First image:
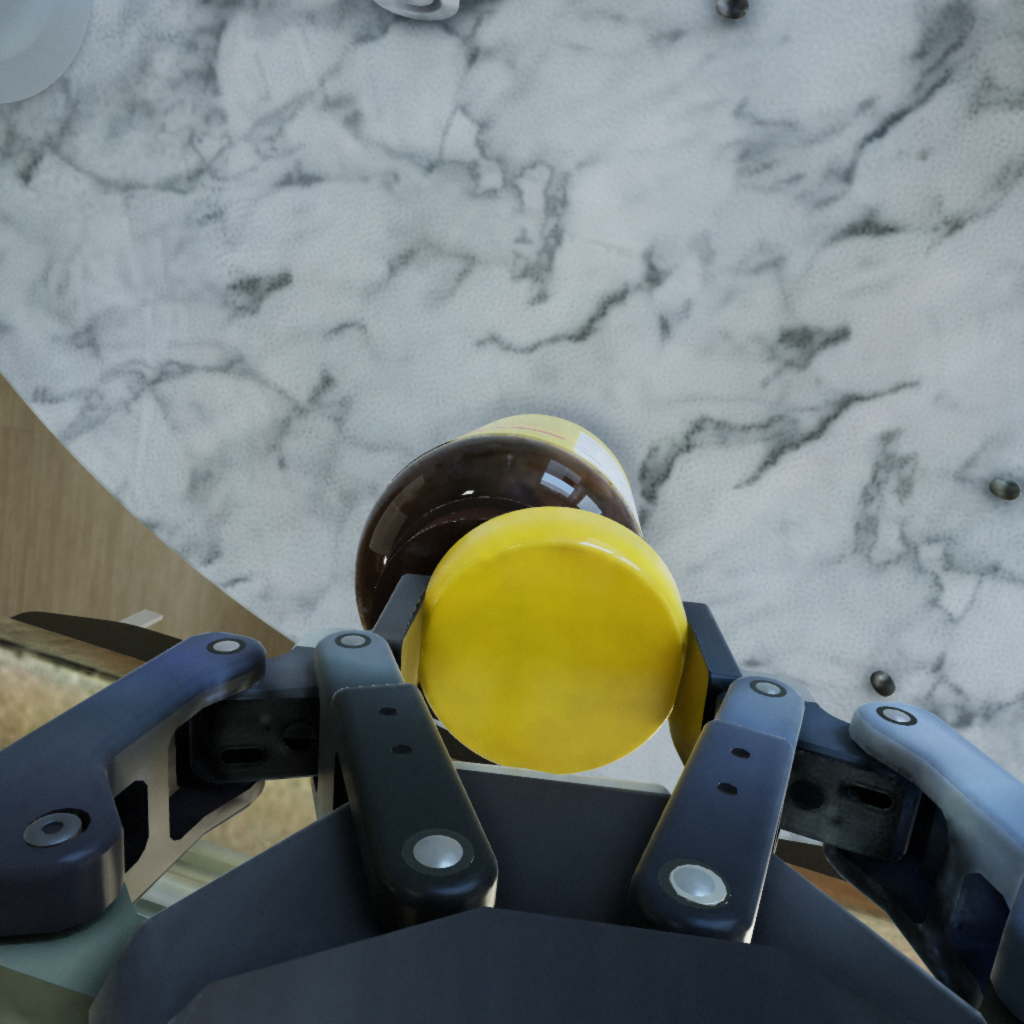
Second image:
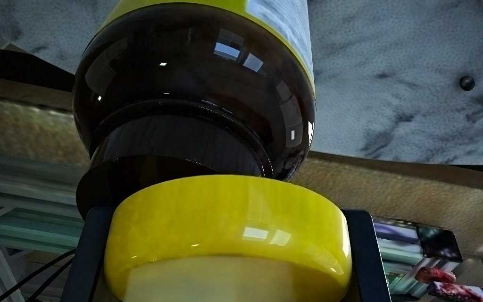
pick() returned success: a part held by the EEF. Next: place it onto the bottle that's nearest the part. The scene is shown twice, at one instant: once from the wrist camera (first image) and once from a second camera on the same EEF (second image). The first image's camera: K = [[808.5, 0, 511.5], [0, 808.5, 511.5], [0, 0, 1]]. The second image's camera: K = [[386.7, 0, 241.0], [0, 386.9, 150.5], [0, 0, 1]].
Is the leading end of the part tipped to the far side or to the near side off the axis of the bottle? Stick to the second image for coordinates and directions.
near side
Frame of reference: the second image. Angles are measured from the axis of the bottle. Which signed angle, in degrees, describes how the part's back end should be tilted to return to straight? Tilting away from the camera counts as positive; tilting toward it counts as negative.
-9°
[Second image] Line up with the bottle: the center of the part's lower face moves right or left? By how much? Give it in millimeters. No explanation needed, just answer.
16 mm left
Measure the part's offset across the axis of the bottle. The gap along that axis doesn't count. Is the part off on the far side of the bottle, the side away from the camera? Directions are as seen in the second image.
No
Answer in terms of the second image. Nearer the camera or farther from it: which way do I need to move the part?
Farther from it.
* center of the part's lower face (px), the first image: [551, 630]
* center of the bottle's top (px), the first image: [476, 627]
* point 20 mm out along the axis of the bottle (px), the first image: [460, 657]
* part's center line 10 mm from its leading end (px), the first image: [550, 653]
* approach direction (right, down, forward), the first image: [0.11, -0.17, 0.98]
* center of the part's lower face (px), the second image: [230, 234]
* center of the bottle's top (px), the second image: [169, 220]
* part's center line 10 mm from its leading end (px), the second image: [228, 275]
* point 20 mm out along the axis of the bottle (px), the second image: [150, 293]
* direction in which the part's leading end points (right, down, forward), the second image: [0.02, -0.81, 0.59]
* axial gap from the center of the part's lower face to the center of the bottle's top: 5 mm
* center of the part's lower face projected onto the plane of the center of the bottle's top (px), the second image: [232, 218]
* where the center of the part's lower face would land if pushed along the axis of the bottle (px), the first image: [552, 622]
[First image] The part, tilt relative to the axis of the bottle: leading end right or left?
left
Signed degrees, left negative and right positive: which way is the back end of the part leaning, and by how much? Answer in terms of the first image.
+6°
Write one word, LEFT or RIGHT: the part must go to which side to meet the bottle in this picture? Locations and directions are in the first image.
LEFT
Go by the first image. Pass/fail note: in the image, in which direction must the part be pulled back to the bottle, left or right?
Left
